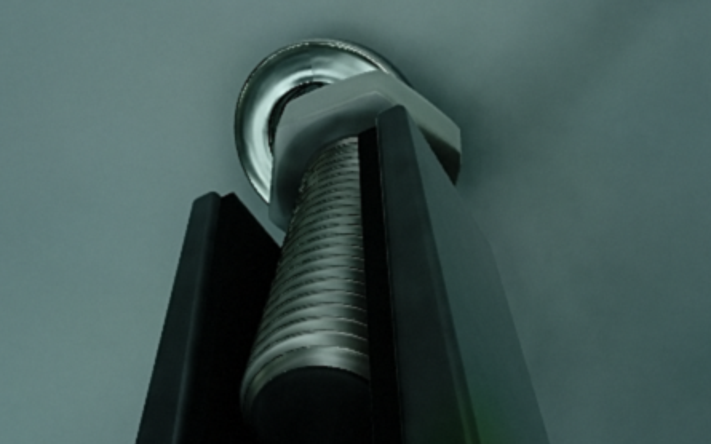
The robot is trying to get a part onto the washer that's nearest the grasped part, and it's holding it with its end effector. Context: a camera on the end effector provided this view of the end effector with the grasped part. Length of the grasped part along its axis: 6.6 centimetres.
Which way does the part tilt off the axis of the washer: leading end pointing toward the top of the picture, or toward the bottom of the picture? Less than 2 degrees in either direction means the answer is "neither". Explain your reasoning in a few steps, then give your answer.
Leading end at (367, 158)
50 mm back along its center line: (338, 333)
If it were straight, that would be at (233, 269)
The difference has a component of 57.3 px toward the bottom of the picture
At about 7.48 px/mm, that's 57.3 / 7.48 = 7.7 mm
Its rear end leans asin(7.7 / 50) = 9° that way, so its leading end points toward the top of the picture
So: Up
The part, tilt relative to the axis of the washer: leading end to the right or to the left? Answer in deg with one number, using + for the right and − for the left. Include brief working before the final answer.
Leading end at (367, 158)
50 mm back along its center line: (338, 333)
If it were straight, that would be at (233, 269)
The difference has a component of 96.5 px to the right
At about 7.66 px/mm, that's 96.5 / 7.66 = 12.6 mm
Its rear end leans asin(12.6 / 50) = 15° that way, so its leading end points to the left
So: -15
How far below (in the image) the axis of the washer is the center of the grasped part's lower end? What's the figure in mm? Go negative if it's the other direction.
+0.8
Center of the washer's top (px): (323, 141)
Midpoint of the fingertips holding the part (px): (346, 227)
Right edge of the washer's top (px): (421, 150)
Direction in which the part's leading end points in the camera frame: [0.06, -0.47, 0.88]
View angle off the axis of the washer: 27 degrees
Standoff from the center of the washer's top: 5.1 mm
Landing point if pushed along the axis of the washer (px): (376, 150)
